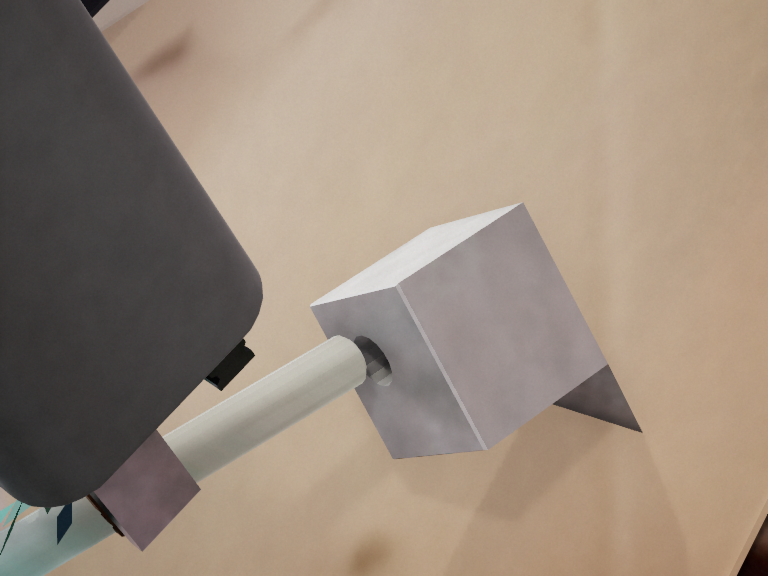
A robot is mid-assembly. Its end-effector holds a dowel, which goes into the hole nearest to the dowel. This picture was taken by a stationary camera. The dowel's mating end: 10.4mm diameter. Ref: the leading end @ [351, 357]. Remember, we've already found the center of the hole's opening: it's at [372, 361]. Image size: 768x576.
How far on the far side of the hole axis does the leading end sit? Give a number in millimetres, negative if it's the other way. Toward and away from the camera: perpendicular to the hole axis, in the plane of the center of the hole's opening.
2
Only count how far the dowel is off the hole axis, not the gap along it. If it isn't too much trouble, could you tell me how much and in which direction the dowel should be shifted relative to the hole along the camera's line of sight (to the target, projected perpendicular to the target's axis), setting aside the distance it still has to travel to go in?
2 mm toward the camera
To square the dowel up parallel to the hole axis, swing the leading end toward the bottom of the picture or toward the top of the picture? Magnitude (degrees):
Up, 2°
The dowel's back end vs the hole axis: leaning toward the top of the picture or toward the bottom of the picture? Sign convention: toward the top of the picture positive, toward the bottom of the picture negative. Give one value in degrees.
2
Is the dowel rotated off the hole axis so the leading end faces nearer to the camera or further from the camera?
Further
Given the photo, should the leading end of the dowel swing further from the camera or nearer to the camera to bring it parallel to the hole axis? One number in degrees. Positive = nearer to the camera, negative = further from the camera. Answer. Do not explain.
2
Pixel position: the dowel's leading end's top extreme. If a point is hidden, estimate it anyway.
[337, 334]
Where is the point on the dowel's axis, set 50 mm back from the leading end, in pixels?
[145, 480]
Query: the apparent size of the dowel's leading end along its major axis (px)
55 px
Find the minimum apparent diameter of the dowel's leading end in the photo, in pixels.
26 px
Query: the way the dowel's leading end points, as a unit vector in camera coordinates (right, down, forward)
[0.75, -0.43, 0.50]
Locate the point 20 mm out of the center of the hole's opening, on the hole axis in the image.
[294, 413]
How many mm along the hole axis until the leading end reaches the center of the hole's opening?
2 mm
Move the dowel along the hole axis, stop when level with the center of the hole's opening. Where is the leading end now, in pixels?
[360, 351]
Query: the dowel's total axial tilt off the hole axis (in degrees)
3°
